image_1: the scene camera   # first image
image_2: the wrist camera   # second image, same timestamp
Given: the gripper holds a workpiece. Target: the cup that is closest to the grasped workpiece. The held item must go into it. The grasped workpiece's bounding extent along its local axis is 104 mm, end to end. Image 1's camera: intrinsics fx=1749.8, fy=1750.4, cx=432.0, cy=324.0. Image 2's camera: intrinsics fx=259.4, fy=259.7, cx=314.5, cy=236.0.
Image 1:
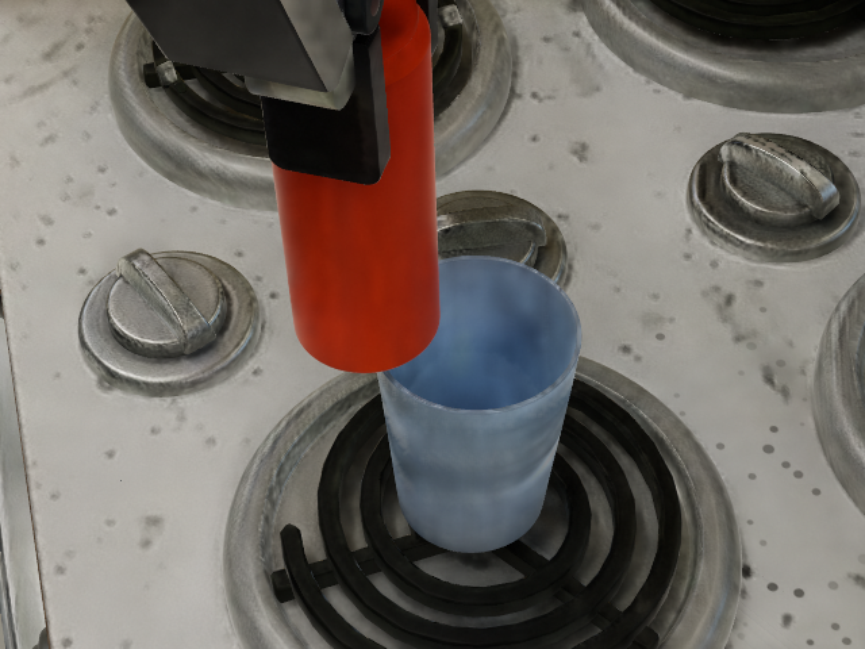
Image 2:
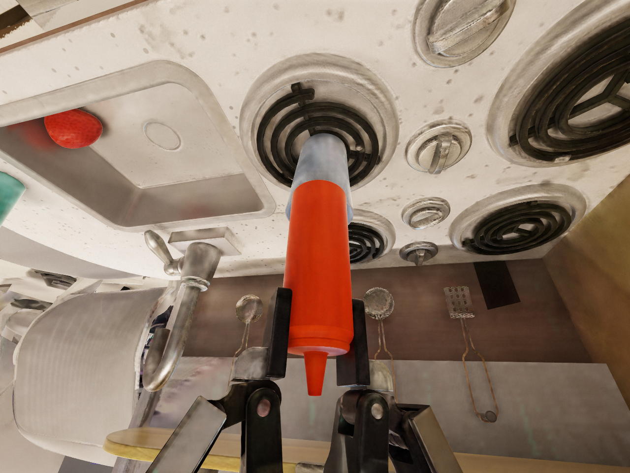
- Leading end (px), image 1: [367, 321]
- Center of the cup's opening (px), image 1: [476, 332]
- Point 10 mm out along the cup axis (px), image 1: [476, 302]
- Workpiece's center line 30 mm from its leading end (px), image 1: [359, 226]
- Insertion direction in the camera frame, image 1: [0.02, 0.66, 0.75]
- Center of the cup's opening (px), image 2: [319, 215]
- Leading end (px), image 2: [319, 197]
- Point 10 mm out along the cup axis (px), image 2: [318, 227]
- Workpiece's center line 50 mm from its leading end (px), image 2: [317, 272]
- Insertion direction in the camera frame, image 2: [0.04, -0.85, 0.53]
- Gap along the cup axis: 5.0 mm
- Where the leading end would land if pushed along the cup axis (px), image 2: [319, 191]
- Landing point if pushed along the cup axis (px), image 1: [368, 336]
